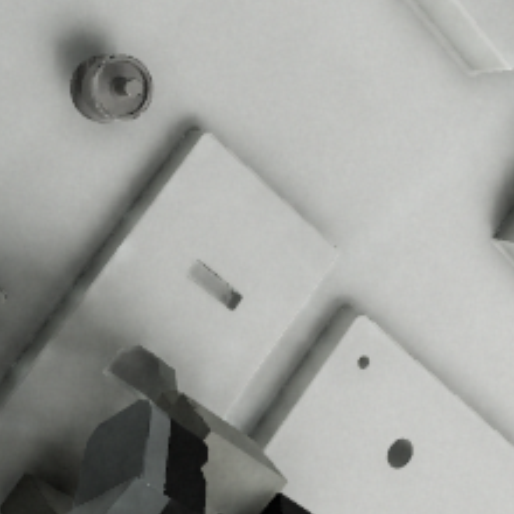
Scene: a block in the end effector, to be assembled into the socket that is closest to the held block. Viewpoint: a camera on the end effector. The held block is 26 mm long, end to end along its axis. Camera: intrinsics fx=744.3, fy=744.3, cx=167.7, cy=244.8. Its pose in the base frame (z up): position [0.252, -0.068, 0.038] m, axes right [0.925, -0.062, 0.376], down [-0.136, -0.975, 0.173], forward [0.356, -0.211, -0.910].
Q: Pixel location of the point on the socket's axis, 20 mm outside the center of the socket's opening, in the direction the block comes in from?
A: [178, 407]
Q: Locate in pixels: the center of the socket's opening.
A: [145, 375]
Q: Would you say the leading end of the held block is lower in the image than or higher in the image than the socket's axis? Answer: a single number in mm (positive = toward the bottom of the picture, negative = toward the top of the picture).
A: 4.7
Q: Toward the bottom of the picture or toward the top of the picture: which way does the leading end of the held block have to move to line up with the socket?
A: up
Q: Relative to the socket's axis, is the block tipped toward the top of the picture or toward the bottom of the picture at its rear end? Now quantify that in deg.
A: 4° down
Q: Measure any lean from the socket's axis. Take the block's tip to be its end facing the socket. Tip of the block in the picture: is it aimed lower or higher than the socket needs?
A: higher
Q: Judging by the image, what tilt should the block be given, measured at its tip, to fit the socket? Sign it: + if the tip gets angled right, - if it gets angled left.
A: -4°
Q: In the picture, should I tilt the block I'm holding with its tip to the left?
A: Yes
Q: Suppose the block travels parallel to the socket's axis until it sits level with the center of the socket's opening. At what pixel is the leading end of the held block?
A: [159, 392]
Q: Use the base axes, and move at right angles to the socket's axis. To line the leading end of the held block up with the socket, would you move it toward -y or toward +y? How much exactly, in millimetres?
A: 4.9 mm +y
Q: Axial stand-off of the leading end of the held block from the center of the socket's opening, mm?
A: 15.5 mm
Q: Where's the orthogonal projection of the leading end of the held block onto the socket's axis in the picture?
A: [170, 399]
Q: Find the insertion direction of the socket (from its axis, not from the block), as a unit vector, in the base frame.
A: [0.00, 0.00, -1.00]
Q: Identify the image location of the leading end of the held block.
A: [184, 417]
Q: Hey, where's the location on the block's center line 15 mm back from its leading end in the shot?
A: [209, 452]
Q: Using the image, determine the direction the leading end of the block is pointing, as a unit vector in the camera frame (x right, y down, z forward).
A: [-0.31, -0.25, 0.92]
